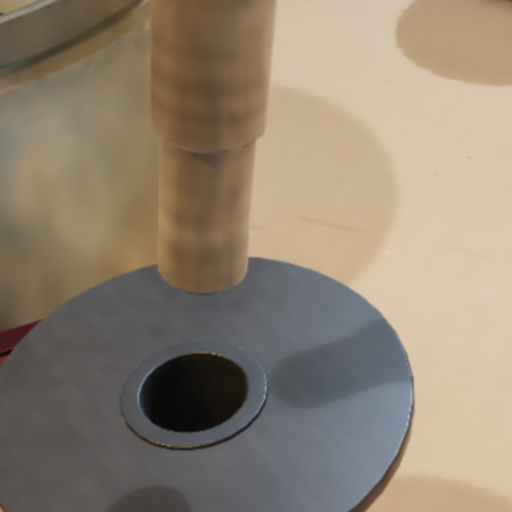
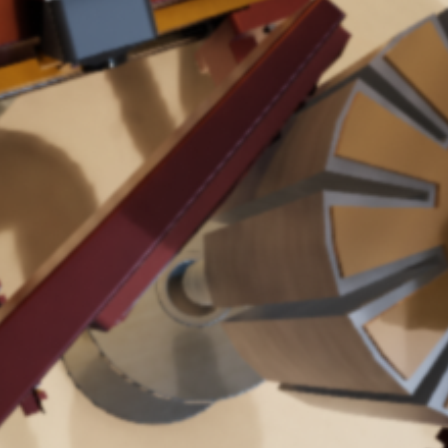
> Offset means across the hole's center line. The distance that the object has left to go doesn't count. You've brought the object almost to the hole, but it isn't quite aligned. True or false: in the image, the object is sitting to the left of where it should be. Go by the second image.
True
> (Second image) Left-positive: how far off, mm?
2.6 mm
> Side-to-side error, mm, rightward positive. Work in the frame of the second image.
-2.6 mm
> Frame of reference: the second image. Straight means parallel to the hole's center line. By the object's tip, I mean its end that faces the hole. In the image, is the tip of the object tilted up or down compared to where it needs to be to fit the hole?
up
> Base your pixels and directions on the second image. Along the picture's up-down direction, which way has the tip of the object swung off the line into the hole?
Upward
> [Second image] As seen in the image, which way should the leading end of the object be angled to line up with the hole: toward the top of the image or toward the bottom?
bottom
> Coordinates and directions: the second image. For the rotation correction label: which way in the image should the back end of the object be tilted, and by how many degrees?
Left, 4°
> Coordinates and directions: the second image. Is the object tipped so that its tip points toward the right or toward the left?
Its tip points toward the left.
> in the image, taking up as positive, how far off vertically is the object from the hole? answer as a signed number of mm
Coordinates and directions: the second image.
-3.9 mm
